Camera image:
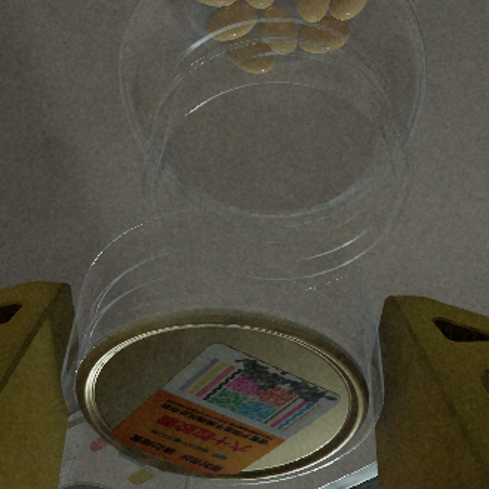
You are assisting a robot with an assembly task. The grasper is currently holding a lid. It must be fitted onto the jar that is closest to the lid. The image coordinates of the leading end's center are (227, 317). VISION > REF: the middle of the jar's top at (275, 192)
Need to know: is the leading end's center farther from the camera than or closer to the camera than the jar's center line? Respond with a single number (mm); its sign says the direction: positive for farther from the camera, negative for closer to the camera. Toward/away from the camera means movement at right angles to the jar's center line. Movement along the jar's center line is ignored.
17.6

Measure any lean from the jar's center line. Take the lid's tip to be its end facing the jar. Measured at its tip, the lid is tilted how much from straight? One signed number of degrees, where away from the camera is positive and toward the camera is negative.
-5.4°

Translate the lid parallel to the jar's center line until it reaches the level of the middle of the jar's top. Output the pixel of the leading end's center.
(228, 299)

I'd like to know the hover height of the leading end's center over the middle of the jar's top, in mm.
3.7

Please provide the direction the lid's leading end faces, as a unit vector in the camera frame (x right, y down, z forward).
[0.08, -0.53, 0.84]

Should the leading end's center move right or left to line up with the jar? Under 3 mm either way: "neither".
Right

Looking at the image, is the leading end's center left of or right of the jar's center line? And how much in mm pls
5.6 mm left

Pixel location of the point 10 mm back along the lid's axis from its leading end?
(223, 377)
